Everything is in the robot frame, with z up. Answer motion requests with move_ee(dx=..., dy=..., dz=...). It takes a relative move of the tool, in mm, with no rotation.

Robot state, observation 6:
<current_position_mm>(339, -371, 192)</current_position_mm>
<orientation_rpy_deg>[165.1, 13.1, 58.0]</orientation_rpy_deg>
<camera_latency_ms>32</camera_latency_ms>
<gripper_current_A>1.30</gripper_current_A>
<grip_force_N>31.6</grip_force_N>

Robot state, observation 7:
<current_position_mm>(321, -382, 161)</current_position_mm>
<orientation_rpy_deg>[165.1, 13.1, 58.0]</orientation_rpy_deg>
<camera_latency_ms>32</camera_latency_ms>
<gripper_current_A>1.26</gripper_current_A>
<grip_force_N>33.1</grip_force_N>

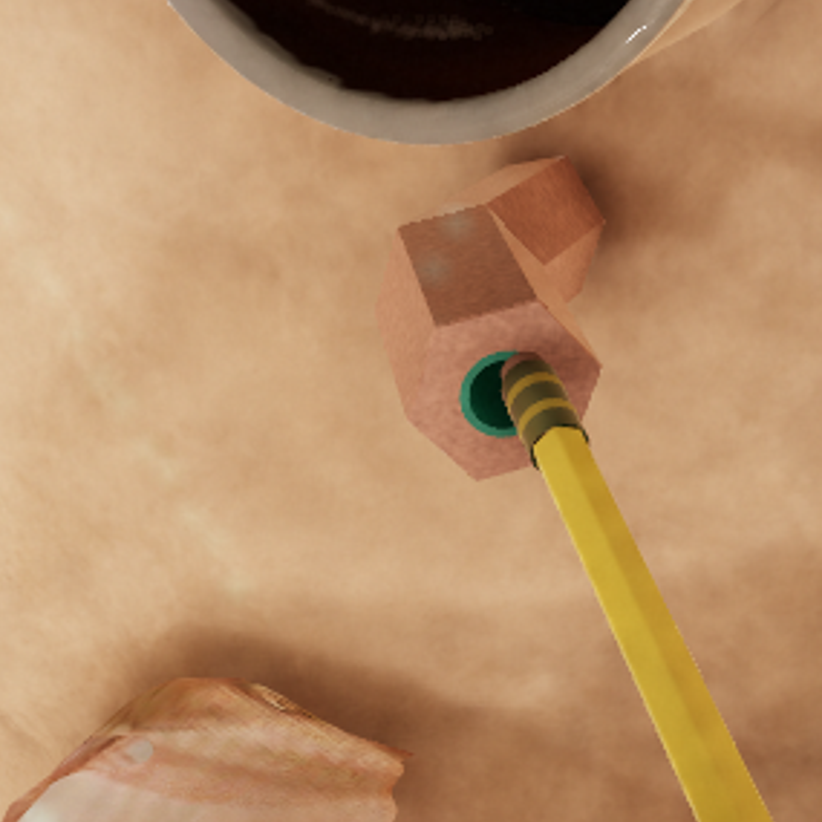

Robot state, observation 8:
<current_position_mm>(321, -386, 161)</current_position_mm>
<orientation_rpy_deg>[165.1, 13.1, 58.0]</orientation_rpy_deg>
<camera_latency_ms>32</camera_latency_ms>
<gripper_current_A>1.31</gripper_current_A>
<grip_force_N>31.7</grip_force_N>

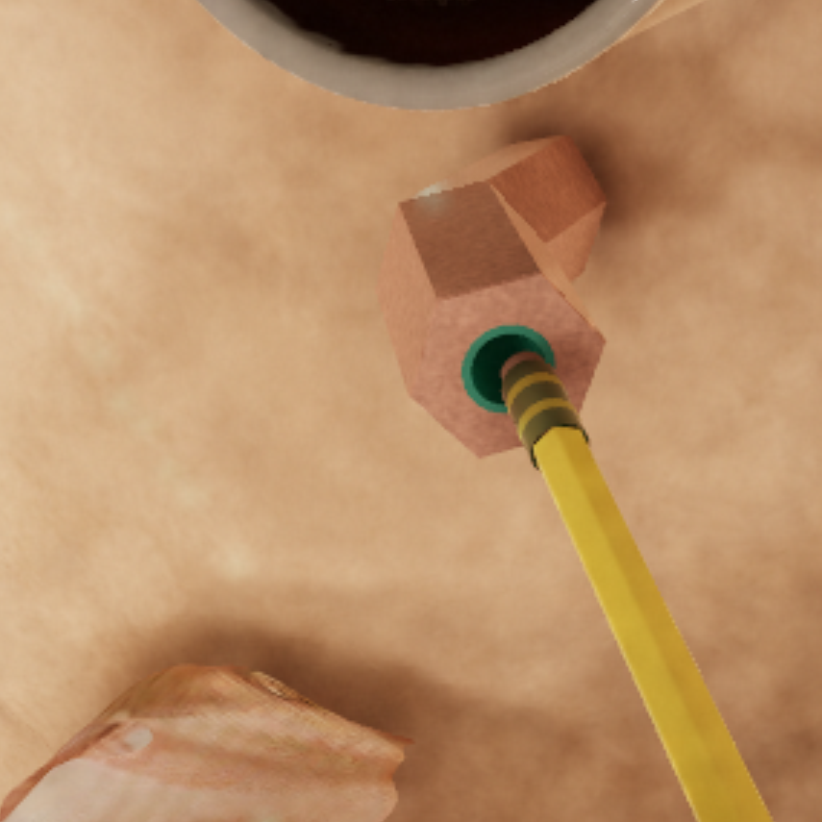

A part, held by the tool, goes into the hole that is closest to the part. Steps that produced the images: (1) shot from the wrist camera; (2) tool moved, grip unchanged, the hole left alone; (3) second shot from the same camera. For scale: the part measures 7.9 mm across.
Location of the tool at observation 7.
(321, -382, 161)
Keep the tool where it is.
move_ee(dx=0, dy=0, dz=0)
